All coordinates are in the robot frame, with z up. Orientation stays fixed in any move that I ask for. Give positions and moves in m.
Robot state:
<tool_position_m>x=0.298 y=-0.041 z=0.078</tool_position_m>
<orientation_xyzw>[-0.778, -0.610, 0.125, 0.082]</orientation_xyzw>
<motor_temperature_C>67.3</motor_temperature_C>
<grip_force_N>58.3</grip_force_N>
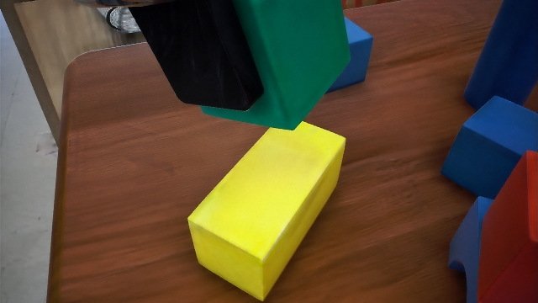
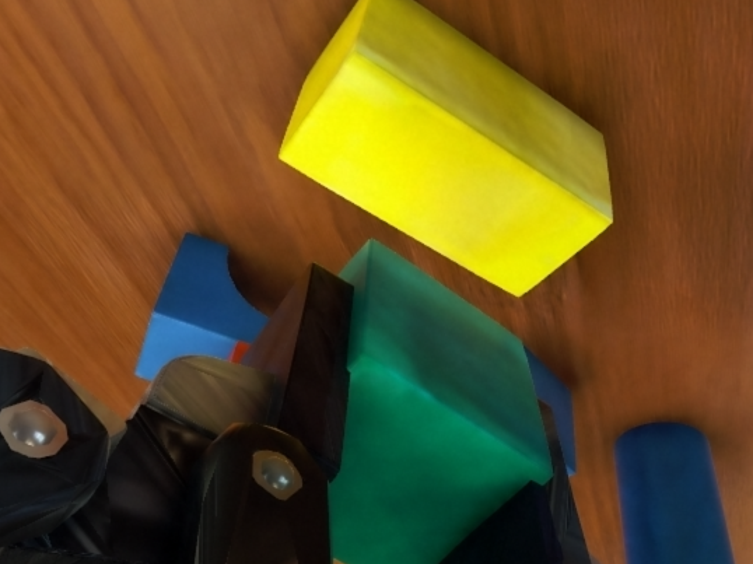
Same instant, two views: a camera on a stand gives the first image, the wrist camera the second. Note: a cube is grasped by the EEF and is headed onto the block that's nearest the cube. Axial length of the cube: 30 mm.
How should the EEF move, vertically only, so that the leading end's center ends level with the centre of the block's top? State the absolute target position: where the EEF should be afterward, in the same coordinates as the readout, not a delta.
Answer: x=0.298 y=-0.041 z=0.038
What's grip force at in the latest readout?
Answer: 58.3 N
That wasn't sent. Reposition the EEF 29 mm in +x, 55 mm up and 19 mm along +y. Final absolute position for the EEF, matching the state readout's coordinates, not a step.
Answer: x=0.327 y=-0.022 z=0.133
